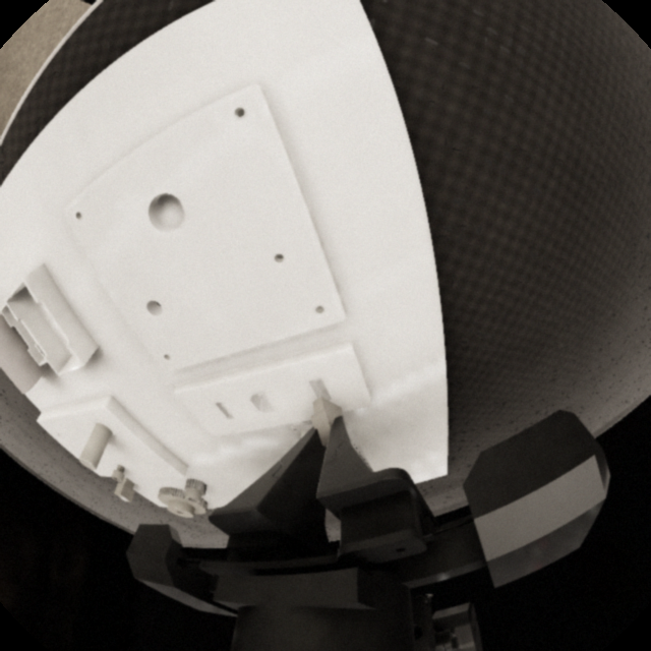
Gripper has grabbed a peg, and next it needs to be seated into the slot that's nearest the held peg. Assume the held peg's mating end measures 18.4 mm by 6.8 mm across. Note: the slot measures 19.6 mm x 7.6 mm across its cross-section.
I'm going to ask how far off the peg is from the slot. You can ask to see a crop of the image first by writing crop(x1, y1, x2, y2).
crop(260, 360, 370, 470)
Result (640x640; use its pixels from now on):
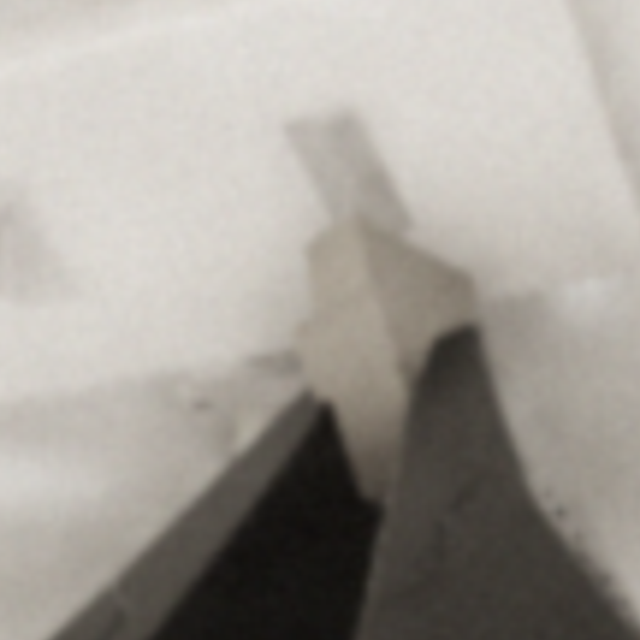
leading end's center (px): [391, 260]
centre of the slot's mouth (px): [350, 180]
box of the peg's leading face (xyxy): [304, 212, 473, 304]
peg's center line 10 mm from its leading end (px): [404, 346]
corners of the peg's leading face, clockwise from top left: [304, 242], [357, 212], [473, 276], [422, 304]
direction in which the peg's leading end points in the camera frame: [-0.13, -0.66, 0.74]
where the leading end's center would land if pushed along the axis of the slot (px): [389, 229]
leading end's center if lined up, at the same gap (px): [351, 212]
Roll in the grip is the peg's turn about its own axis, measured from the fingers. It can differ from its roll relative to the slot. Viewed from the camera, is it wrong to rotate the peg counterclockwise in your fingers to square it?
Yes
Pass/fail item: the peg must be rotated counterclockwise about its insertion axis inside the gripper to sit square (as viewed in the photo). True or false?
False
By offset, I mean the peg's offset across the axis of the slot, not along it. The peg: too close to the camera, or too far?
Too far
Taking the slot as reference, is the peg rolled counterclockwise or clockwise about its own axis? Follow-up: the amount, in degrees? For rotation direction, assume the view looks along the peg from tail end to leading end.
22° counterclockwise
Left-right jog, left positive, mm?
3.7 mm
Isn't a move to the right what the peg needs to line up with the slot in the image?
No
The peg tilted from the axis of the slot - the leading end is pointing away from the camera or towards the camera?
towards
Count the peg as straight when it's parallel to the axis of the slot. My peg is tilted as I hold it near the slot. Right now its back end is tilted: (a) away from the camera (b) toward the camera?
a
